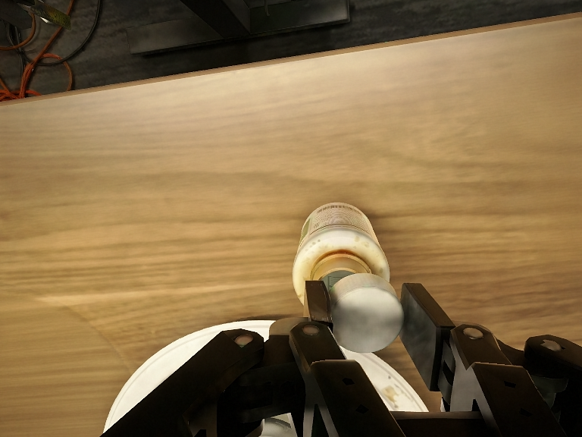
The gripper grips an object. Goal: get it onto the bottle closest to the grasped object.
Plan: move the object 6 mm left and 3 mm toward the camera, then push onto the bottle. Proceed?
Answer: No. Swing the object's tail end 6 degrees left and 7 degrees toward the camera, pivoting on its leading end. Then make that move, and slide it straight on.
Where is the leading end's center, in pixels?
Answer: [360, 306]
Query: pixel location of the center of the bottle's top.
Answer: [342, 295]
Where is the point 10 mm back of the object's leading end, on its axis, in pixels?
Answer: [365, 319]
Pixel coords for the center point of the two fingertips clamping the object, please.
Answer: [359, 304]
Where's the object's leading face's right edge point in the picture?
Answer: [397, 300]
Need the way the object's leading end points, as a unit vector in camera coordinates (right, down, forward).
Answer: [-0.04, -0.30, 0.95]
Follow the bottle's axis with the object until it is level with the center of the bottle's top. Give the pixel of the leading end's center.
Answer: [359, 300]
